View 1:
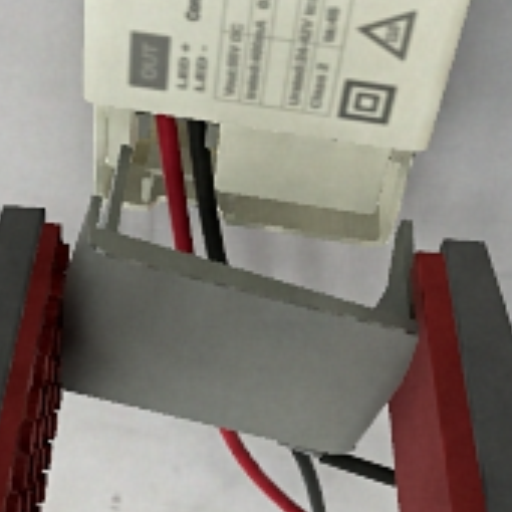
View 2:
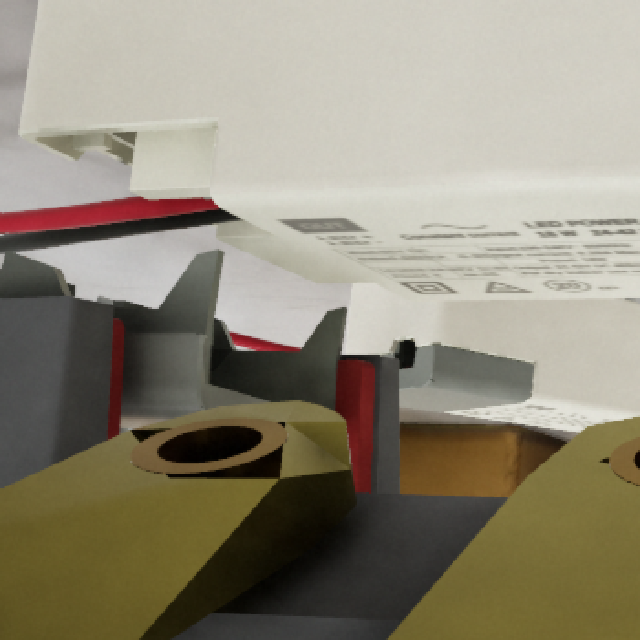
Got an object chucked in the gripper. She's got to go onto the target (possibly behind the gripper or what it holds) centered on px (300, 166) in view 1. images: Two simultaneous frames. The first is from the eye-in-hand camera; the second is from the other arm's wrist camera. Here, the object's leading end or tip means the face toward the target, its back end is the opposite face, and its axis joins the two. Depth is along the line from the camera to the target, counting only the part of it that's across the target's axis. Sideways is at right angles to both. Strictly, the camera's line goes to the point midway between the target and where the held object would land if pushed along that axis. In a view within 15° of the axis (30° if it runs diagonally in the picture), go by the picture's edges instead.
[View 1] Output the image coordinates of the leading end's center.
(240, 243)
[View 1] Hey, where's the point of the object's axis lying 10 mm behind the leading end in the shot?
(237, 307)
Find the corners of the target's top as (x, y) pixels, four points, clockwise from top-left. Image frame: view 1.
(220, 112), (396, 139), (376, 217), (211, 192)
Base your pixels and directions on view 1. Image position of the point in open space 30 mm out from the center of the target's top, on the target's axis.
(279, 373)
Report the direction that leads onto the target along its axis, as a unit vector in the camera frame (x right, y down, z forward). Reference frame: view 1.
[0.15, -0.64, 0.75]
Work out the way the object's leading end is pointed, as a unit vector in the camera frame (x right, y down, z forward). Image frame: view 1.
[0.08, -0.65, 0.76]
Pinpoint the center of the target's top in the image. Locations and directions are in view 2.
(313, 262)
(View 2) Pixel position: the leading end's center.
(201, 280)
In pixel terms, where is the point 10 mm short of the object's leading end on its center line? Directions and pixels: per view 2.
(195, 365)
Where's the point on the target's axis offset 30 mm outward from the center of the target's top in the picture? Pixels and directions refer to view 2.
(287, 510)
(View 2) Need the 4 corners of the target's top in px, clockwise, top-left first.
(210, 238), (310, 235), (404, 283), (316, 285)
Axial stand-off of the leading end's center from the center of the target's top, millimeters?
3.6 mm
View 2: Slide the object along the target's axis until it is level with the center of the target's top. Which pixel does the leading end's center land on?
(204, 251)
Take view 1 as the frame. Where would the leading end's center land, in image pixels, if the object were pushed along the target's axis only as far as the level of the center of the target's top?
(243, 222)
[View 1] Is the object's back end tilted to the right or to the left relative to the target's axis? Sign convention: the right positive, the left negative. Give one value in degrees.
4.1
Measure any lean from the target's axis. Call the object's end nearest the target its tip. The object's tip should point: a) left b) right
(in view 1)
b
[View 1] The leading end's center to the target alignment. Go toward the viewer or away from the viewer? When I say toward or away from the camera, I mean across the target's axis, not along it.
toward
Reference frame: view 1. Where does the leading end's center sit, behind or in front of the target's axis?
behind
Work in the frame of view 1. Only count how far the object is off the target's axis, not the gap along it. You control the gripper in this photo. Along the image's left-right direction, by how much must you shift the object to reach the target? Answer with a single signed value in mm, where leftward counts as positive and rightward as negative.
-6.0 mm
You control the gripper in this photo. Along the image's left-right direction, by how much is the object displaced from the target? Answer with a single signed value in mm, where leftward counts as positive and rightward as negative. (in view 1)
+6.0 mm
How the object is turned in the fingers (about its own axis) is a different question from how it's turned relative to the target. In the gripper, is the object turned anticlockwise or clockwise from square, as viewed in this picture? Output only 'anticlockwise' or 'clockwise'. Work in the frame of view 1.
clockwise
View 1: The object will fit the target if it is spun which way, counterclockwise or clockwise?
counterclockwise
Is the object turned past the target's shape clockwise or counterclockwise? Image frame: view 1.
clockwise
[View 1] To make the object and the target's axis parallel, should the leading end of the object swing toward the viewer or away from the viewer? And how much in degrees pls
0.1 degrees away
